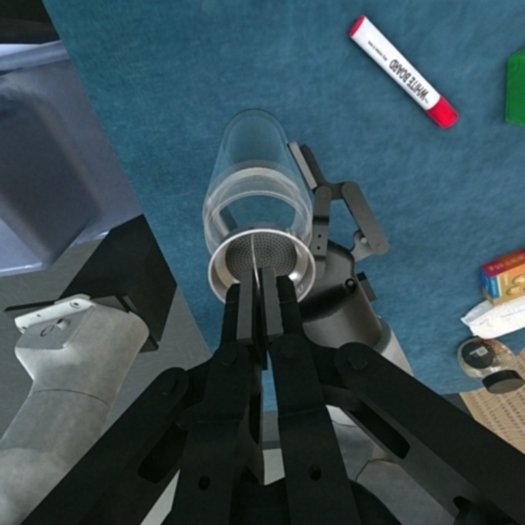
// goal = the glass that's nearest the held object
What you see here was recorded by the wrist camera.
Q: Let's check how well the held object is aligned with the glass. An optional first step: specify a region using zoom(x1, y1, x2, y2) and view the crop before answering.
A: zoom(180, 160, 370, 350)
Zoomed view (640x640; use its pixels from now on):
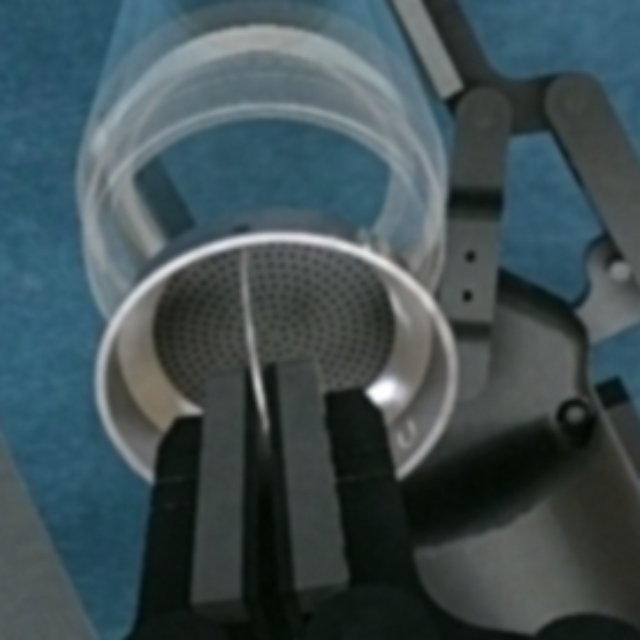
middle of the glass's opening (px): [265, 269]
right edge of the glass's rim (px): [427, 260]
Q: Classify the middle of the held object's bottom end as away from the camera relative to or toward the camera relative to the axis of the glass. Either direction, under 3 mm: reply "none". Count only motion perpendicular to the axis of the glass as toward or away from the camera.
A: none
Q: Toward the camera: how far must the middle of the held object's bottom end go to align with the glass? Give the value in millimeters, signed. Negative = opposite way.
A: -0.6
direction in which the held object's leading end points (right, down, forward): [-0.04, -0.58, 0.82]
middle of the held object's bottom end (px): [274, 335]
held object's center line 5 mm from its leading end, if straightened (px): [275, 356]
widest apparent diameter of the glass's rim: 325 px
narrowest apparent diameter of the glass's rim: 265 px
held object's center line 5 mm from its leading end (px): [275, 354]
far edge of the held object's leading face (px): [279, 437]
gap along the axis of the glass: 18.7 mm
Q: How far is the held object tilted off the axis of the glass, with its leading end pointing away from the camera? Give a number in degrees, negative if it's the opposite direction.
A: 5
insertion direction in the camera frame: [-0.04, -0.64, 0.77]
